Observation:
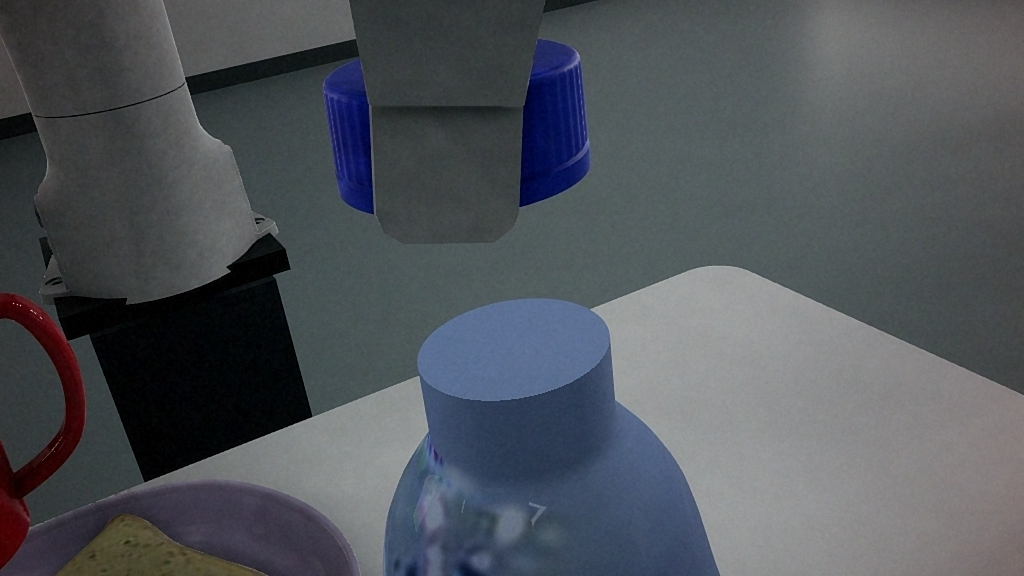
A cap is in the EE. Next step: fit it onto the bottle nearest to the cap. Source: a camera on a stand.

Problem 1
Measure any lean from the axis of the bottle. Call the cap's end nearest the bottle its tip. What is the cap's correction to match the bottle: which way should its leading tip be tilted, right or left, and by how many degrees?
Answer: Right, 2.1 degrees
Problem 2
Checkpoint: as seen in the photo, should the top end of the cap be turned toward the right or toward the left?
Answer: left
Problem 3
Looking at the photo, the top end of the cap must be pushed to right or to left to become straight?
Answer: left
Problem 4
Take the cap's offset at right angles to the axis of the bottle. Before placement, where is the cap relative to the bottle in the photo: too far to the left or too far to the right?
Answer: It's too far to the left.
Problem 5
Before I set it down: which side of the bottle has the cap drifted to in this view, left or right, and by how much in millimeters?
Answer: Left, 3.8 millimeters
